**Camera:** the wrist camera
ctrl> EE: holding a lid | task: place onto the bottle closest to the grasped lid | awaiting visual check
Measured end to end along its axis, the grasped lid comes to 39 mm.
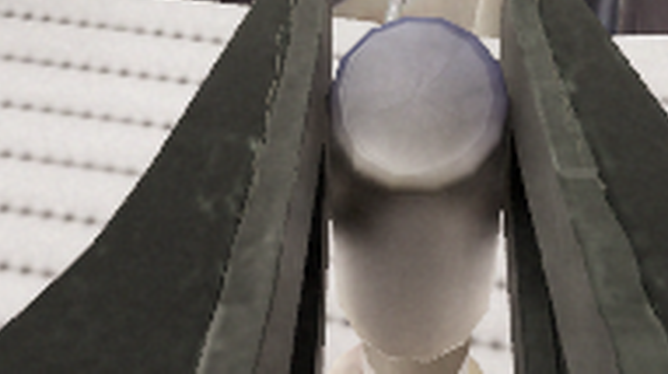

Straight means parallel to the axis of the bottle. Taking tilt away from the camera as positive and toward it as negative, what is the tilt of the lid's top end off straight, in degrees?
-3°

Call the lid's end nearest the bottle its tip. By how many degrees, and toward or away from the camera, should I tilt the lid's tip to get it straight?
3 degrees, toward the camera.
